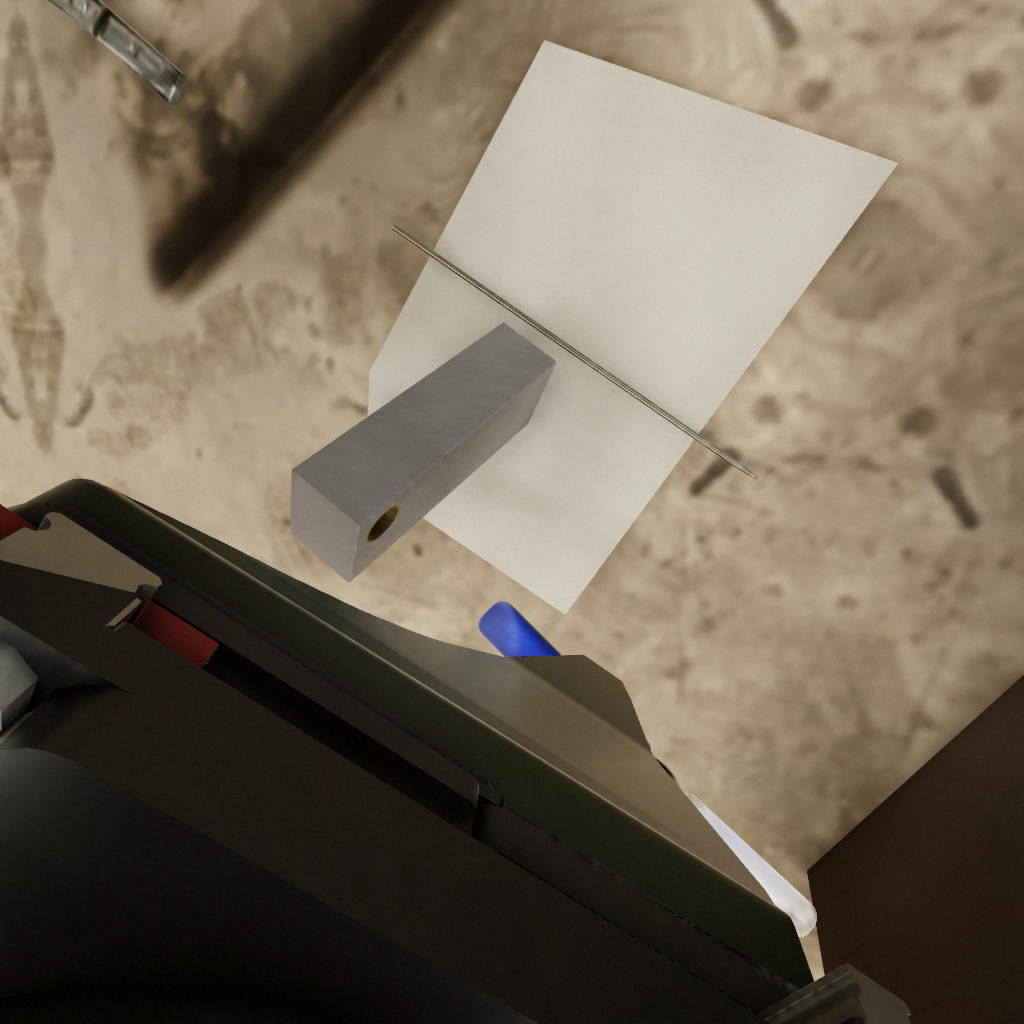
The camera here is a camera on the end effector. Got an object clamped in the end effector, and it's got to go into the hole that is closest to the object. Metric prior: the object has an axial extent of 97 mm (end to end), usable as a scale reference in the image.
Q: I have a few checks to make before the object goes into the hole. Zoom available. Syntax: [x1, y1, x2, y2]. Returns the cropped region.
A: [360, 440, 600, 680]
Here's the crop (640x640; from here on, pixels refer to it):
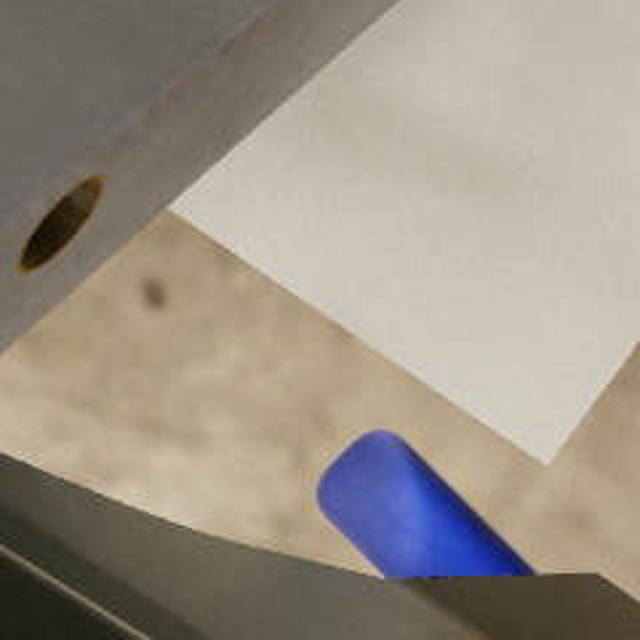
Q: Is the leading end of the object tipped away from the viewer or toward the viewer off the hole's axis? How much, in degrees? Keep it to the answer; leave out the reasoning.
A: 0°
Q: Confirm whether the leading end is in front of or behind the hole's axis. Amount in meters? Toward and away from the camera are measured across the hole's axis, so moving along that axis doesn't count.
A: In front, 0.0027 m
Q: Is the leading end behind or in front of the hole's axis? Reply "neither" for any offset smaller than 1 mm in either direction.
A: In front
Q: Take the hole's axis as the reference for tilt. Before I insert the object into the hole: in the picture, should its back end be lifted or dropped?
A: Lifted
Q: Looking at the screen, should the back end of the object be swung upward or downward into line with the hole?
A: upward
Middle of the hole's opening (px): (61, 224)
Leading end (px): (340, 454)
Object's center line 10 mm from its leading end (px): (420, 532)
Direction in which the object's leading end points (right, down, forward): [-0.73, -0.67, 0.16]
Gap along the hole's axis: 0.0345 m
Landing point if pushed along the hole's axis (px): (55, 219)
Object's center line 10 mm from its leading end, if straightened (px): (425, 525)
